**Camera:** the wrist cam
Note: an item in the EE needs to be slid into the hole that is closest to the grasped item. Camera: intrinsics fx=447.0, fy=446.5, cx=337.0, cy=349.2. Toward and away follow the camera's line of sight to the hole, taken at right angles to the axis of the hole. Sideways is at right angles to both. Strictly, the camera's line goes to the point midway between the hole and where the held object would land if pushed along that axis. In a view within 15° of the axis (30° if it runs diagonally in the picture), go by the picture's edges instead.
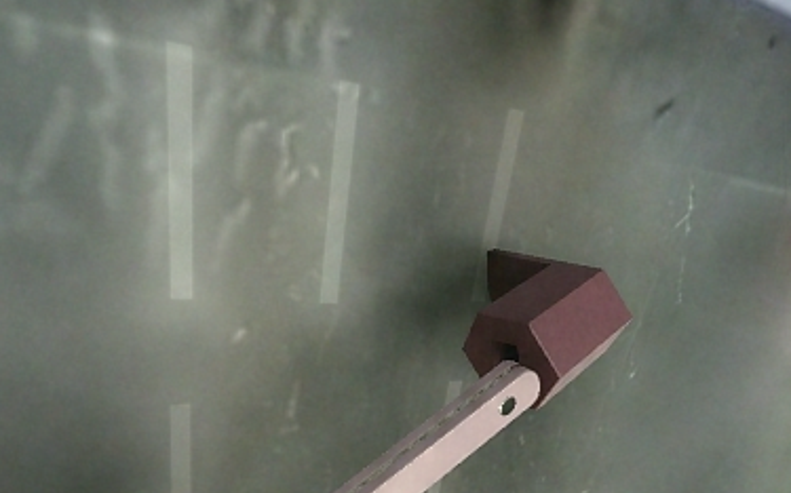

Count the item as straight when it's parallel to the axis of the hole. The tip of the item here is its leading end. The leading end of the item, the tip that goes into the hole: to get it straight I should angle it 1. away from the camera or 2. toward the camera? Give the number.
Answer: 1
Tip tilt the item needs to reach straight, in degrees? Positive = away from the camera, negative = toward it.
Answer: +15°
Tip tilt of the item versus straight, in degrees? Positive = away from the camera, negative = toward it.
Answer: -15°
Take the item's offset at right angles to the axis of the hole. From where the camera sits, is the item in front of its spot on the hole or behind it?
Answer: in front
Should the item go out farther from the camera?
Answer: Yes
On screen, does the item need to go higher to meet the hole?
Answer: Yes
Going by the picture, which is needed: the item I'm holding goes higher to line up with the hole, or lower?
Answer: higher
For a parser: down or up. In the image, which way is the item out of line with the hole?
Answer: down
